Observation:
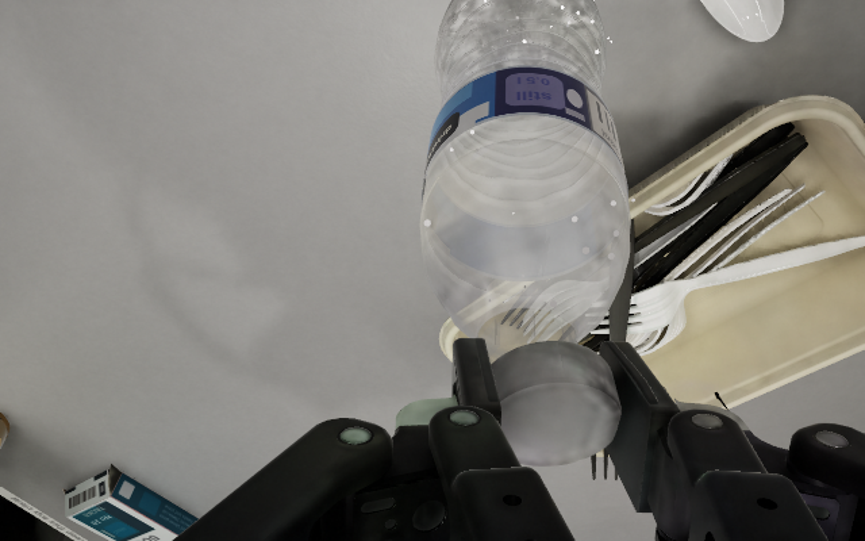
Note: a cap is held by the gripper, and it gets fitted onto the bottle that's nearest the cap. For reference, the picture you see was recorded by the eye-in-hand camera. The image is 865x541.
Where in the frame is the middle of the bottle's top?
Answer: [527, 371]
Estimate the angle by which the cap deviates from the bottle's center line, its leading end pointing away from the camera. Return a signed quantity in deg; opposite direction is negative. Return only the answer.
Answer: +0.2
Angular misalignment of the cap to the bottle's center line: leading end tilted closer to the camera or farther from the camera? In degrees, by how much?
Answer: Farther, 0.2 deg
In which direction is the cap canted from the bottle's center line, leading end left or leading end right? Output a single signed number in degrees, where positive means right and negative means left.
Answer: -5.4
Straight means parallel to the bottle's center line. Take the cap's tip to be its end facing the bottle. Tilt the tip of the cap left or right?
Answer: Right
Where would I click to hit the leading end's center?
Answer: [545, 384]
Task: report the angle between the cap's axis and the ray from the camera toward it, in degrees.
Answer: 50.7 deg
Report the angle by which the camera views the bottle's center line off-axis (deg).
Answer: 49.5 deg
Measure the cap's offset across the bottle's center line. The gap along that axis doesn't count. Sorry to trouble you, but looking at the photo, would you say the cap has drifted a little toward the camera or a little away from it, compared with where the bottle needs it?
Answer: toward
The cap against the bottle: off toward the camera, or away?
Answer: toward the camera
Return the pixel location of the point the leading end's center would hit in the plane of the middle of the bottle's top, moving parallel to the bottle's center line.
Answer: [543, 352]
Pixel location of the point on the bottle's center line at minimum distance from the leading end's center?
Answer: [527, 402]
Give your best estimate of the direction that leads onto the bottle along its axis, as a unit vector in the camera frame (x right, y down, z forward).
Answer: [0.08, -0.67, 0.74]
